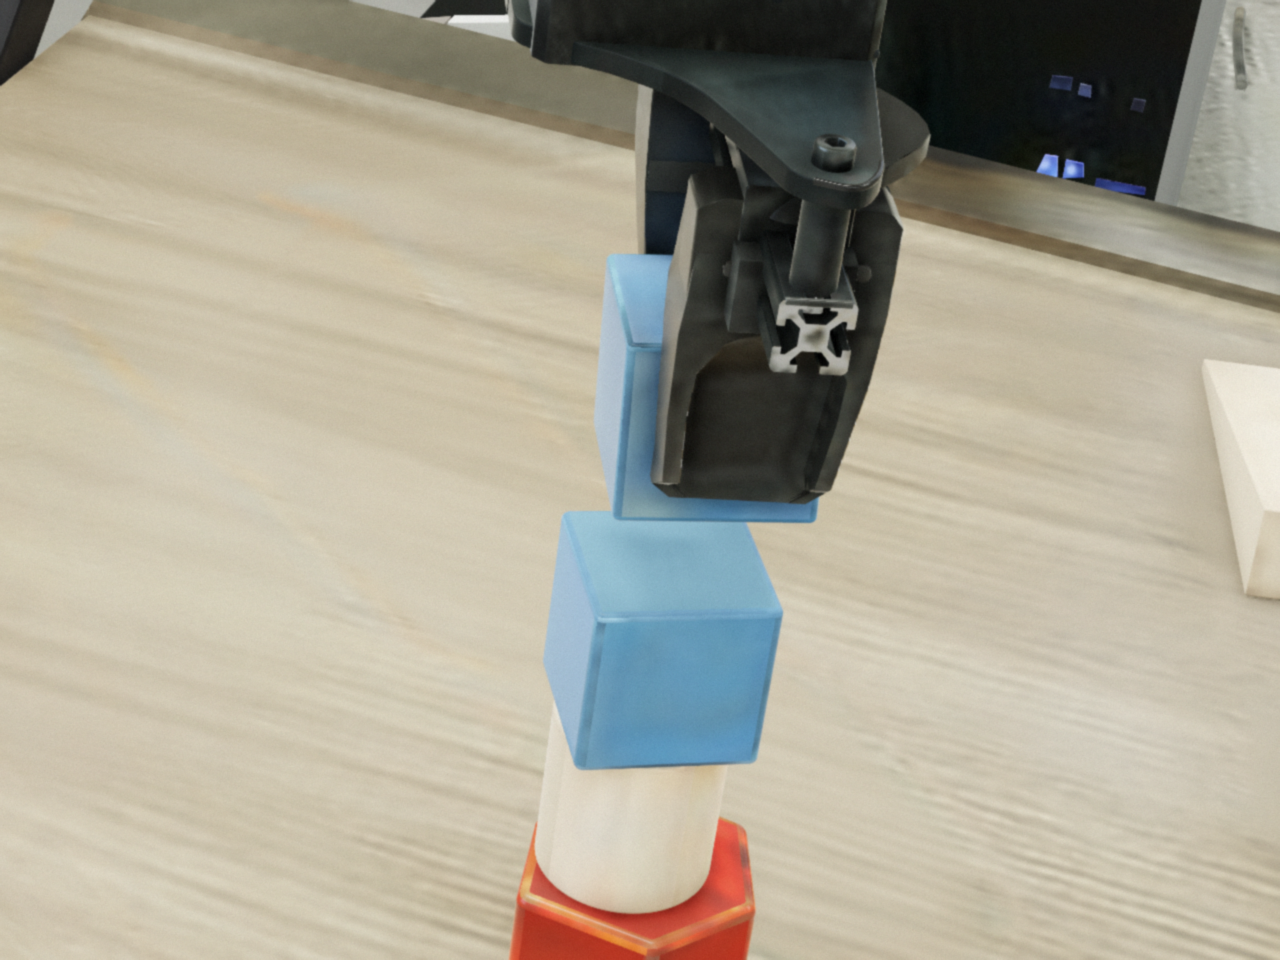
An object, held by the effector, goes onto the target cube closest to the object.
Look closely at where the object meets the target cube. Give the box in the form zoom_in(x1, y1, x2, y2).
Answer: zoom_in(450, 280, 860, 690)
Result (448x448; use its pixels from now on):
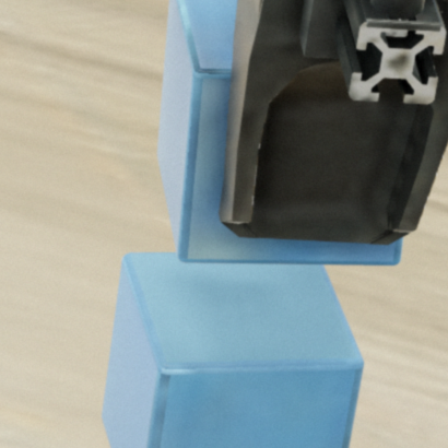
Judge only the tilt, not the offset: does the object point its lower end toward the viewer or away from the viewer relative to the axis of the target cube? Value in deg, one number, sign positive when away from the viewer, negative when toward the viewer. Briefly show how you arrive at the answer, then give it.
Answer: If it were straight, the object would be seen about 57° from end-on
It's seen about 60° from end-on
Its top leans 60 - 57 = 3° away from the viewer, so its lower end points toward the viewer
Answer: -3
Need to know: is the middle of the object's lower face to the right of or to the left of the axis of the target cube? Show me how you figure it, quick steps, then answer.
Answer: Lower end at (275, 210), target cube at (242, 305)
Gap along the axis ≈ 18.5 mm
Pushed straight on, it lands at (258, 320)
Its miss has a component of 18.4 px to the right
Scale that way ≈ 7.18 px/mm
Offset = 18.4 / 7.18 = 2.6 mm
Answer: right
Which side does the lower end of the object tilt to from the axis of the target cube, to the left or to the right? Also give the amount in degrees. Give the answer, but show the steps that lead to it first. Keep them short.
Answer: Lower end at (275, 210)
10 mm back along its center line: (282, 146)
If it were straight, that would be at (285, 148)
The difference has a component of 3.6 px to the left
At about 7.43 px/mm, that's 3.6 / 7.43 = 0.5 mm
Its top leans asin(0.5 / 10) = 3° that way, so its lower end points to the right
Answer: 3° right
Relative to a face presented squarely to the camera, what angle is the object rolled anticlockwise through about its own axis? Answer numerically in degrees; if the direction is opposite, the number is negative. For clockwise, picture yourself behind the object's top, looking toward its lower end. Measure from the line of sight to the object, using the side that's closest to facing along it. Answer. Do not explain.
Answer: +10
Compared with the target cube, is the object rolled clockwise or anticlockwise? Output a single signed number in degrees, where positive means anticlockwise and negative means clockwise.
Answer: -7
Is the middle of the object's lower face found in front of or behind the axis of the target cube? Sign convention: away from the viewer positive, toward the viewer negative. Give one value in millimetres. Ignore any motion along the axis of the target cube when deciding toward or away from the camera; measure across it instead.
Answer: -3.2
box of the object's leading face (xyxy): [155, 154, 401, 268]
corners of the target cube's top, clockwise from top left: (119, 249), (319, 245), (368, 362), (159, 368)
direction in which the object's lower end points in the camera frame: [-0.08, 0.86, 0.50]
